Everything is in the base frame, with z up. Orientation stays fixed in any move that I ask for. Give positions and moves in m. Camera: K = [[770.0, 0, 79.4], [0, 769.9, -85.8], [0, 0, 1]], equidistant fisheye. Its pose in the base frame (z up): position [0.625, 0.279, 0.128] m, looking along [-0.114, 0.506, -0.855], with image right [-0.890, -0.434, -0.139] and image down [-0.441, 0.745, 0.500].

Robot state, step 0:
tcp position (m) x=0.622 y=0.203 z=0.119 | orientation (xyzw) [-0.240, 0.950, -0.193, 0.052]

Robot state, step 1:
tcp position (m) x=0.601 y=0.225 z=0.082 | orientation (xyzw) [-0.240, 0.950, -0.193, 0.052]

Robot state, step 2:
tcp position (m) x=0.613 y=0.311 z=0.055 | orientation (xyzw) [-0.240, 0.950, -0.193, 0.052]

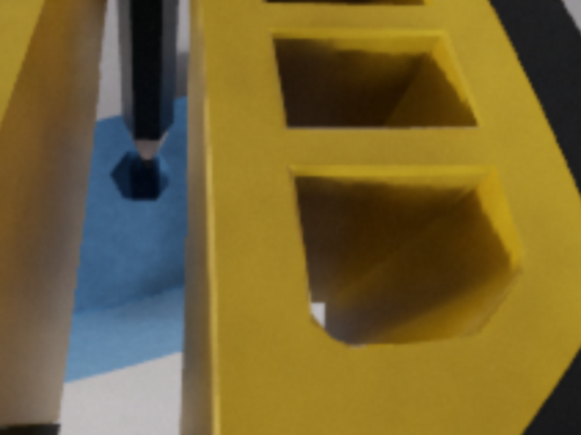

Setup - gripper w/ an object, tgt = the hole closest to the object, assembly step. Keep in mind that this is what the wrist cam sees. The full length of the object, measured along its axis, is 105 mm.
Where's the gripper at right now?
x=0.613 y=0.311 z=0.055
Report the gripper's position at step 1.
x=0.601 y=0.225 z=0.082
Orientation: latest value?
[-0.240, 0.950, -0.193, 0.052]
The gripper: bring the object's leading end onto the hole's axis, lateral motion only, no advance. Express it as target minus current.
x=0.001 y=0.001 z=0.001
